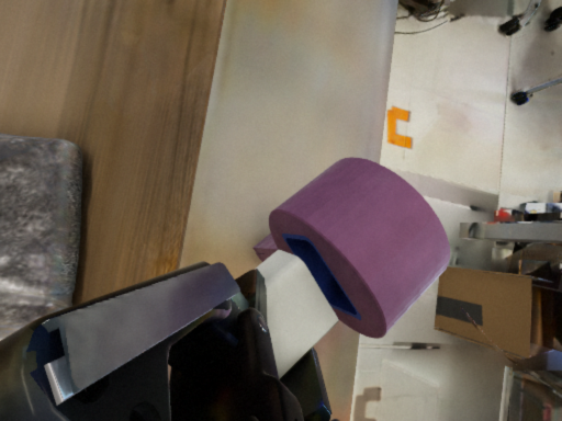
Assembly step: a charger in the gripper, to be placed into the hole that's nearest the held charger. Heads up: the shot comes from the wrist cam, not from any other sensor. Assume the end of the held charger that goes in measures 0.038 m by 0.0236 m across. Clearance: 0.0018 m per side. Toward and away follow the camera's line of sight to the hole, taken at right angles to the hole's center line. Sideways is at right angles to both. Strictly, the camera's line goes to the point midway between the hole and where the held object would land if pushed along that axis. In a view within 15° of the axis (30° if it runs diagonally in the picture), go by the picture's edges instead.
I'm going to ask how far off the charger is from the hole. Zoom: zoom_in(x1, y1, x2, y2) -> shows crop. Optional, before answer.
zoom_in(230, 200, 390, 360)
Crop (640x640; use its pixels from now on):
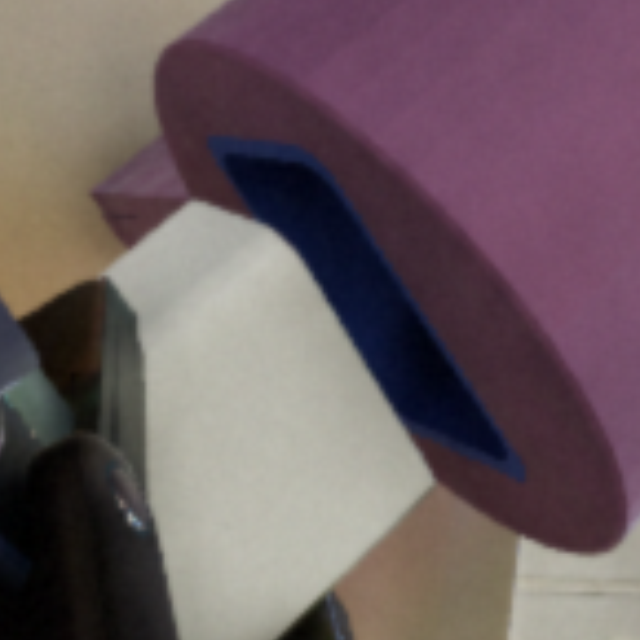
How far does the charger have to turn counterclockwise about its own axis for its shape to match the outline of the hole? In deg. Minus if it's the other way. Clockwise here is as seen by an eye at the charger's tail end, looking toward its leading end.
+6
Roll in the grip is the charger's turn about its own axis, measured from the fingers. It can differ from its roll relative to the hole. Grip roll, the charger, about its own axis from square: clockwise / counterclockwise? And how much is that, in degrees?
2° clockwise
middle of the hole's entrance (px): (359, 302)
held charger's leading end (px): (315, 338)
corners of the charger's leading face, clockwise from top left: (186, 191), (284, 228), (453, 495), (341, 427)
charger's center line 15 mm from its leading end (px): (215, 427)
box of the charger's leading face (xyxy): [186, 191, 453, 495]
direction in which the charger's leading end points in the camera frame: [0.75, -0.58, 0.31]
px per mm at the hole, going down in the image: 9.0
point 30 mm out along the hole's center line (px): (159, 482)
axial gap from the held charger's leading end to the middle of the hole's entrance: 7 mm
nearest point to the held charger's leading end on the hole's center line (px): (317, 340)
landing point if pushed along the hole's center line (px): (358, 300)
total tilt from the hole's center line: 1°
